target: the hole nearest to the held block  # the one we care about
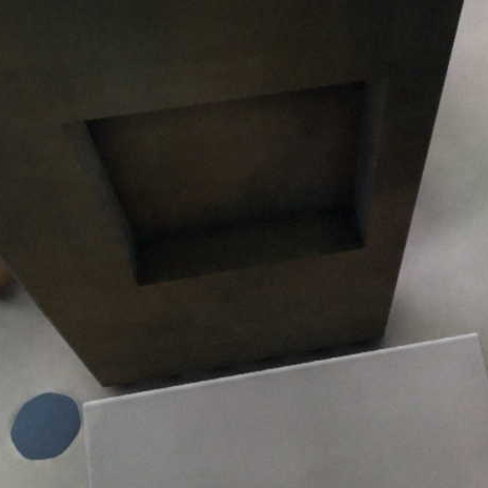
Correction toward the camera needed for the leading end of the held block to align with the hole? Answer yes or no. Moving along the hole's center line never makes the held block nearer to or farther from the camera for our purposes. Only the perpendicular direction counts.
yes

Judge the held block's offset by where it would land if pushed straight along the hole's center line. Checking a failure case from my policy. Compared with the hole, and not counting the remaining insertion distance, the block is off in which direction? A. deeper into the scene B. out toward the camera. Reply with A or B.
A

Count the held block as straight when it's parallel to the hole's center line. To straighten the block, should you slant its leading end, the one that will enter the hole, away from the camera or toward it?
away

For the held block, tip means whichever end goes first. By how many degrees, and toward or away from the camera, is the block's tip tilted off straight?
18 degrees, toward the camera.

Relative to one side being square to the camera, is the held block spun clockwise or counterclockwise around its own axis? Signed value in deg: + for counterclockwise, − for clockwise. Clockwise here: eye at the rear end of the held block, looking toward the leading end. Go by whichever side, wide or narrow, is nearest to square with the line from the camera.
-3

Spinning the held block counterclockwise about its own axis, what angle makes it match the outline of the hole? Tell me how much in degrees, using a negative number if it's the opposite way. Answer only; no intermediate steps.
2

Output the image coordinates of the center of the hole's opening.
(243, 198)

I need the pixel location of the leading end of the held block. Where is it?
(279, 376)

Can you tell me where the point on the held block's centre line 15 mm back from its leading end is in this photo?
(292, 458)

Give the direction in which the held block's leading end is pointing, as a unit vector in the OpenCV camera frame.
[-0.18, -0.95, 0.25]

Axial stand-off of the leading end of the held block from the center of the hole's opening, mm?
40.7 mm

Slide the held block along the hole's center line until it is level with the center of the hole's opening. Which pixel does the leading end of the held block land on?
(248, 204)

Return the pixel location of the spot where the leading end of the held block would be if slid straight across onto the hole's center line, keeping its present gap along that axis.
(273, 373)

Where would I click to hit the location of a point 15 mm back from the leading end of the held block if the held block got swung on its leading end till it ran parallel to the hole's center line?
(293, 456)
